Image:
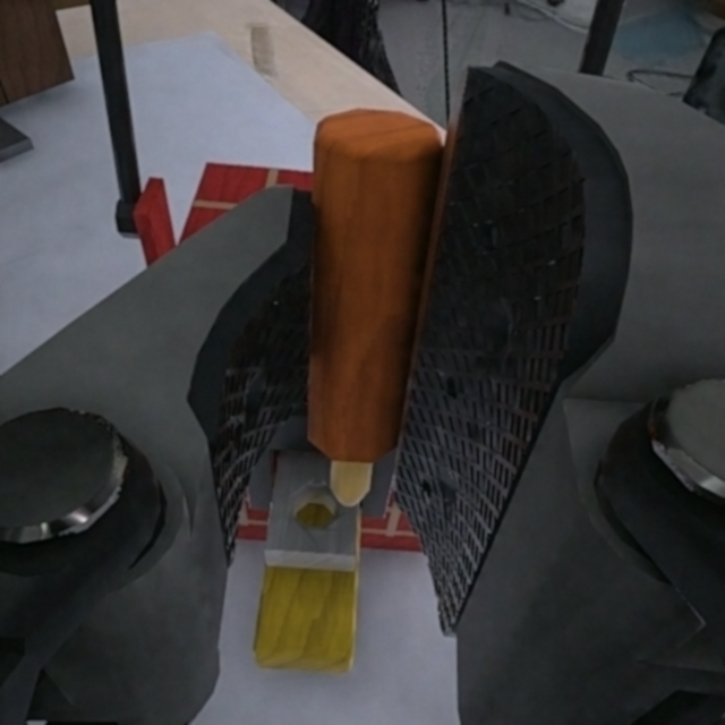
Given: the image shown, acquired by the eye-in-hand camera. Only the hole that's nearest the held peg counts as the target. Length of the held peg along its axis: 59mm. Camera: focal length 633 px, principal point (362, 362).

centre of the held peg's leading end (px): (348, 498)
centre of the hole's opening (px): (314, 506)
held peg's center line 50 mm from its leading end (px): (372, 209)
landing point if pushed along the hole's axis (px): (344, 537)
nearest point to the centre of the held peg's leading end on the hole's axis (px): (316, 465)

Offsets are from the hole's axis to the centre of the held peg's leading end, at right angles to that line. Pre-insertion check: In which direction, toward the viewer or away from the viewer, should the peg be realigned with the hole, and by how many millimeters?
Away from the viewer, 5.6 mm

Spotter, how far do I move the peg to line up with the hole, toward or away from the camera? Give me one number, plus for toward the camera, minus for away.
-5.6 mm

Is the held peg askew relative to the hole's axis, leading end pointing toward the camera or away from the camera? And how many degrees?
toward, 11 deg

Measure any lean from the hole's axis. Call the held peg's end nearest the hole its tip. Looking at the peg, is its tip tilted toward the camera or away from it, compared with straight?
toward
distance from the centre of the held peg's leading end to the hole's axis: 8.0 mm
